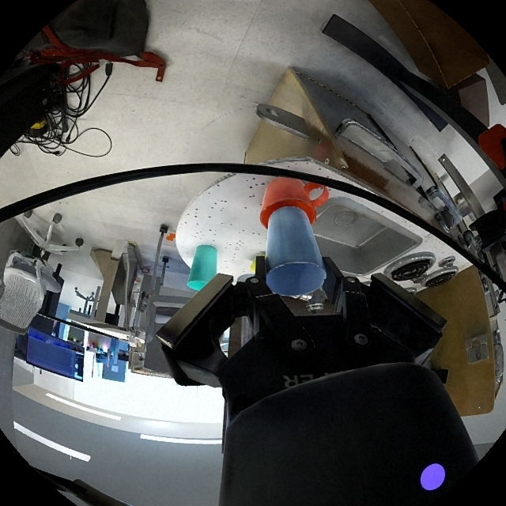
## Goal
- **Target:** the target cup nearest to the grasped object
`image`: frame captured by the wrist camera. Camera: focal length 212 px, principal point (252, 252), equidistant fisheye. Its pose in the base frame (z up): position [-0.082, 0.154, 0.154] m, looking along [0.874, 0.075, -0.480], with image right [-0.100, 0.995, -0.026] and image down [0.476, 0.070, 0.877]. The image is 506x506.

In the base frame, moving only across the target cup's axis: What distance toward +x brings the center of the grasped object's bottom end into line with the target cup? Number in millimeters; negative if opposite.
11
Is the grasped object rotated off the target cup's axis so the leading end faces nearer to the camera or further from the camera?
further
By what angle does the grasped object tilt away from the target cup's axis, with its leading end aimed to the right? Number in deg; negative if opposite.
-2
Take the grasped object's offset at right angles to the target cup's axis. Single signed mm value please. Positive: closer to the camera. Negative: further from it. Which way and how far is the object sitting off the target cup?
11
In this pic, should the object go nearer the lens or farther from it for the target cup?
Farther
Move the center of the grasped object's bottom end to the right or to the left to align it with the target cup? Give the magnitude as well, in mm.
0 mm
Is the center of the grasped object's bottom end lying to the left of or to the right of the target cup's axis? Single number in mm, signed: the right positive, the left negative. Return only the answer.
0
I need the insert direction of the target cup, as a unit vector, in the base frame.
[0.00, 0.00, -1.00]
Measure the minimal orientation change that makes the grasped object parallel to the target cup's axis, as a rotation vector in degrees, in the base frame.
[-1, 10, 0]
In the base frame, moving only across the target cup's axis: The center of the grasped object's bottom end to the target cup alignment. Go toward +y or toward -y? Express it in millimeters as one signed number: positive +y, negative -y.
3
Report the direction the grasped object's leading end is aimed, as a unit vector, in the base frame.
[0.17, 0.02, -0.99]
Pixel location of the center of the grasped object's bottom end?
(288, 221)
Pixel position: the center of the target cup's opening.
(288, 218)
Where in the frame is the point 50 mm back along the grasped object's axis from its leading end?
(293, 264)
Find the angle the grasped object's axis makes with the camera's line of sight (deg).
43°
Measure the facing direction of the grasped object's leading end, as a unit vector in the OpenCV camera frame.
[0.03, -0.78, 0.62]
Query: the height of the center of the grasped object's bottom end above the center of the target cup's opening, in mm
12 mm
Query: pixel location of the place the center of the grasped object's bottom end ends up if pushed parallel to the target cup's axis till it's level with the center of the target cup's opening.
(287, 211)
